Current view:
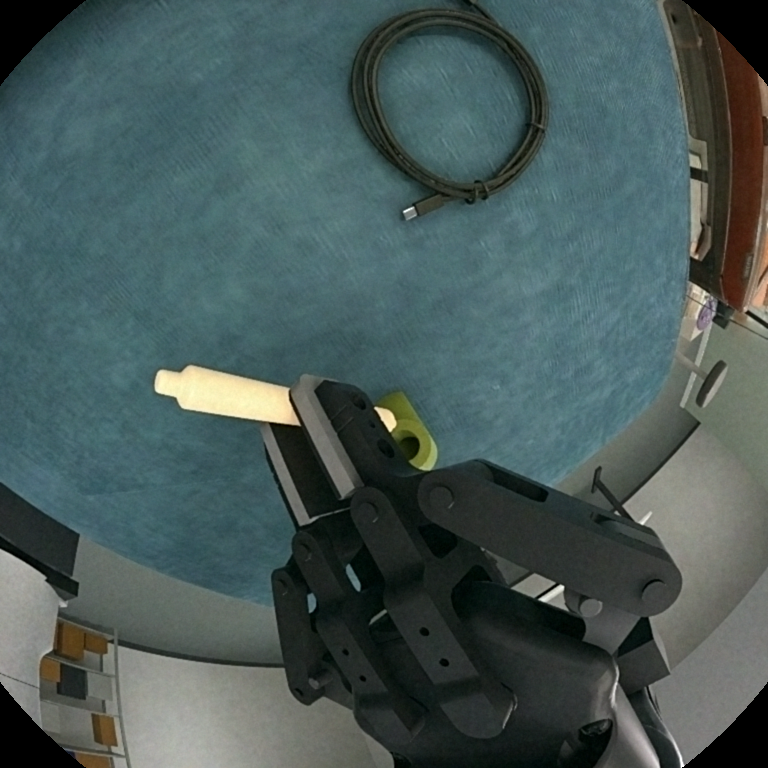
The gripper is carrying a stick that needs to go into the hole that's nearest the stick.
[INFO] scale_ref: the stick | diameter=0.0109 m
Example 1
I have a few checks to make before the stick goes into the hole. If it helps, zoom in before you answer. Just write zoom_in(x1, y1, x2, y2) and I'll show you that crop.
zoom_in(330, 360, 450, 480)
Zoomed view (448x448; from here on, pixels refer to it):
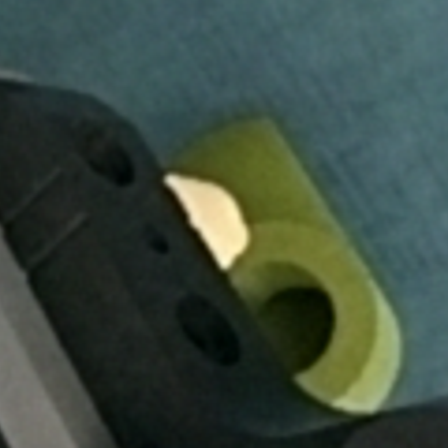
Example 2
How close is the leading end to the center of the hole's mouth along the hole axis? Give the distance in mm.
Hard to tell from nearly end-on: about 15 to 32 mm. A look from the side would settle it.
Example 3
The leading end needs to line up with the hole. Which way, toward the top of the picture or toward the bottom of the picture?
Down
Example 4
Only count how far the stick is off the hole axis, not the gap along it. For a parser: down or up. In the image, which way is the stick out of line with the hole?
up
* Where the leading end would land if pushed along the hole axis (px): (261, 261)
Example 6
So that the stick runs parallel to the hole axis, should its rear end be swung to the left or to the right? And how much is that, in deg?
Can't tell exactly from this view: somewhere between 1 degree right and 29 degrees right. I'd look again from closer, or from another side.
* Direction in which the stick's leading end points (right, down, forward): [0.58, 0.18, 0.79]
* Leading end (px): (234, 237)
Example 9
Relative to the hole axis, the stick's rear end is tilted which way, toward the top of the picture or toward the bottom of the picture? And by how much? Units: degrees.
Can't tell exactly from this view: somewhere between 15 degrees up and 12 degrees down. A closer look or another angle would help.
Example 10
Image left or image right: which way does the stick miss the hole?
Image left
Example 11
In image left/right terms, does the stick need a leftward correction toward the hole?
No
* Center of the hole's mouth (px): (275, 320)
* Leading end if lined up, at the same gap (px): (250, 301)
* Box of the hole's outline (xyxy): [216, 260, 335, 380]
